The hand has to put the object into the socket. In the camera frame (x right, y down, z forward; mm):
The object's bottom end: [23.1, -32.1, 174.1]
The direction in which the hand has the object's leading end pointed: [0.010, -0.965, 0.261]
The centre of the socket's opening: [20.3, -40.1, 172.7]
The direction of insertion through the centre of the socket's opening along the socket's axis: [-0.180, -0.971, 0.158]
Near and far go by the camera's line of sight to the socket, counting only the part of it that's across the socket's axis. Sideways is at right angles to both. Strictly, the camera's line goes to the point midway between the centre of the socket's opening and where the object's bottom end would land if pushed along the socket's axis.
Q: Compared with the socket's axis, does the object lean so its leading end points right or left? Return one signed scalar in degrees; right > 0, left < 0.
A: 9.5
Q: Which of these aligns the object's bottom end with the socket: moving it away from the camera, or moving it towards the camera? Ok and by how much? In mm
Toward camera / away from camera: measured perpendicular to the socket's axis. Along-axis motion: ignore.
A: towards, 3 mm
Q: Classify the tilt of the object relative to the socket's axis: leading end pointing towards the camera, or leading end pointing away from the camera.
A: away
